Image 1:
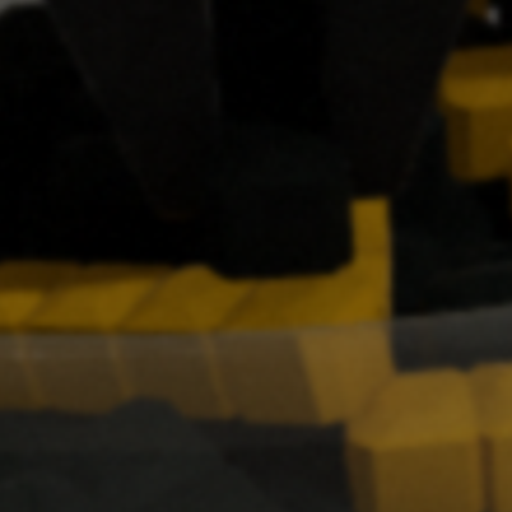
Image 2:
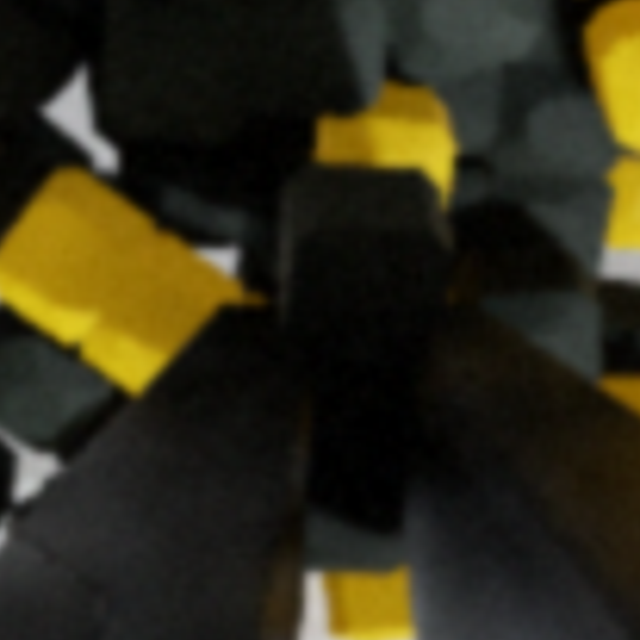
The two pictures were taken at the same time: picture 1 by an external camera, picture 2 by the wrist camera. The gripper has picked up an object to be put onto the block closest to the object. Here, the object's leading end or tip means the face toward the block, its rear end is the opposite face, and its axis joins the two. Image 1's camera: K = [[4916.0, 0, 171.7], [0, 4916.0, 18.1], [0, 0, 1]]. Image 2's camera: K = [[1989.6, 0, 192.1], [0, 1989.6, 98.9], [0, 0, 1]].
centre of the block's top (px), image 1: (322, 237)
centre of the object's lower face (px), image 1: (277, 163)
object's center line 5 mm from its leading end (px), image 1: (271, 93)
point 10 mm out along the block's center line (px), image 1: (313, 93)
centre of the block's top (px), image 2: (380, 236)
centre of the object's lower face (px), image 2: (346, 339)
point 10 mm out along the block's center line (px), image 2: (399, 326)
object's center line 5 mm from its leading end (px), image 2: (353, 393)
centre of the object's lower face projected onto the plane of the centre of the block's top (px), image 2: (336, 276)
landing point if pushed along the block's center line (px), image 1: (284, 264)
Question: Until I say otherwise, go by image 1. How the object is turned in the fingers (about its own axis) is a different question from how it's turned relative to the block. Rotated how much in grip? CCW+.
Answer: -2.2°
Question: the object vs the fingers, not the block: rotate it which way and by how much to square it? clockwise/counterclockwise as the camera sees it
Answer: counterclockwise, 2.2°
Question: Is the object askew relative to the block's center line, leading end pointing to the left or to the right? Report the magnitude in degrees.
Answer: right, 0.7°
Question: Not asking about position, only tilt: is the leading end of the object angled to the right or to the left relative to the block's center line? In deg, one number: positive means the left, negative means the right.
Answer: -0.7
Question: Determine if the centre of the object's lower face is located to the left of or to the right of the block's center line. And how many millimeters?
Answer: left, 2.4 mm
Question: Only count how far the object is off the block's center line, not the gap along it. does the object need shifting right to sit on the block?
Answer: yes
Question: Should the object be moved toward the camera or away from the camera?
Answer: away from the camera
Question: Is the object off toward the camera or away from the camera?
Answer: toward the camera
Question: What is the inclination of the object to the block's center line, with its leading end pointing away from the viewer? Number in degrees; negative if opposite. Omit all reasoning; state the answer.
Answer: 3.9
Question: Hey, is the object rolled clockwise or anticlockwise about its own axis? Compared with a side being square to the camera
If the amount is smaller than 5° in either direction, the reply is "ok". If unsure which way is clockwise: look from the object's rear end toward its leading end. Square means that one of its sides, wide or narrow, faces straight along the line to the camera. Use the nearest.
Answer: ok
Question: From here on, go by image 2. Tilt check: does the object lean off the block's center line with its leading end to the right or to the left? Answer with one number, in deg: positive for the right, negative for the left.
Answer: 1.6
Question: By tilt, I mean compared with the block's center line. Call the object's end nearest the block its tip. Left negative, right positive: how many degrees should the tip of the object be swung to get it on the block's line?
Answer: -1.6°
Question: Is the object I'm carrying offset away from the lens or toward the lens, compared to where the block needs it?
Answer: It's offset away from the lens.
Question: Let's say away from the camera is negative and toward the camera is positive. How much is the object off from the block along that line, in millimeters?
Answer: -2.1 mm
